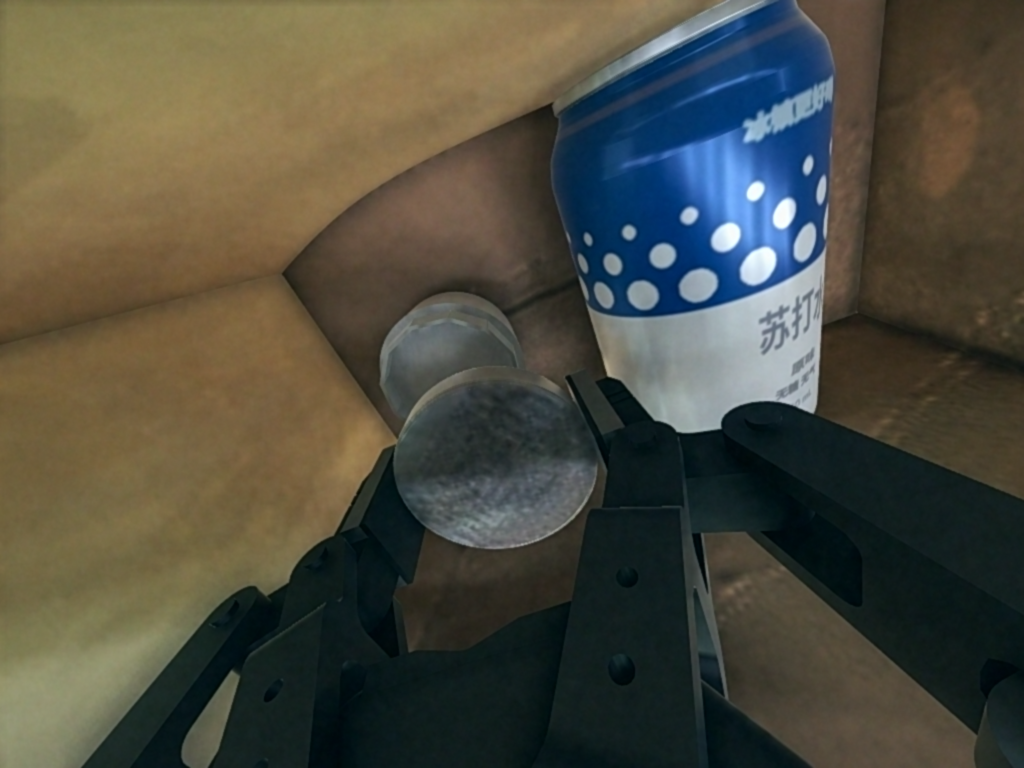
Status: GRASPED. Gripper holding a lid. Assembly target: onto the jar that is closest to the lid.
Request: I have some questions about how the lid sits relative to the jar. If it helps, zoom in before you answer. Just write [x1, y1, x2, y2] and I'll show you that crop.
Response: [230, 200, 610, 580]
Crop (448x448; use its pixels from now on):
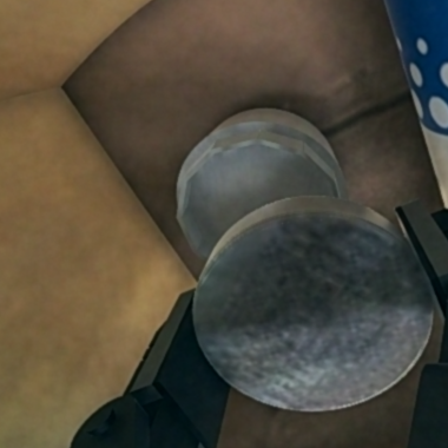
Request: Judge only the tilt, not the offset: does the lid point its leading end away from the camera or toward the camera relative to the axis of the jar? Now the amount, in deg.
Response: Away, 7°
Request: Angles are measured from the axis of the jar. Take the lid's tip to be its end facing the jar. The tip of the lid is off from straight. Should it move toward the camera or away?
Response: toward
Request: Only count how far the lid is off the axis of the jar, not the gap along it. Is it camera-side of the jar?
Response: No.
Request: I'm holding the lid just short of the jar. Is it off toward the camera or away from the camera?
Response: It's off away from the camera.
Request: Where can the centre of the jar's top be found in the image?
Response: (261, 218)
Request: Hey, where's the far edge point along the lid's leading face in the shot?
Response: (304, 380)
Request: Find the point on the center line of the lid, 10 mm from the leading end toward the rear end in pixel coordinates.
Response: (314, 320)
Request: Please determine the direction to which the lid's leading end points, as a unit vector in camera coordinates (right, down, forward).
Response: [-0.04, -0.39, 0.92]
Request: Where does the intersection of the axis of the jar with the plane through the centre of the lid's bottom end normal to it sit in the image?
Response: (250, 272)
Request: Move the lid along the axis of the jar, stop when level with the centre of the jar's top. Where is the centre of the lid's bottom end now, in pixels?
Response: (313, 240)
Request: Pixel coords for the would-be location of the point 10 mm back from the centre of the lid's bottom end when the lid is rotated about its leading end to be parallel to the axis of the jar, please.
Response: (315, 324)
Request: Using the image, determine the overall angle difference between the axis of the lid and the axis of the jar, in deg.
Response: 7°
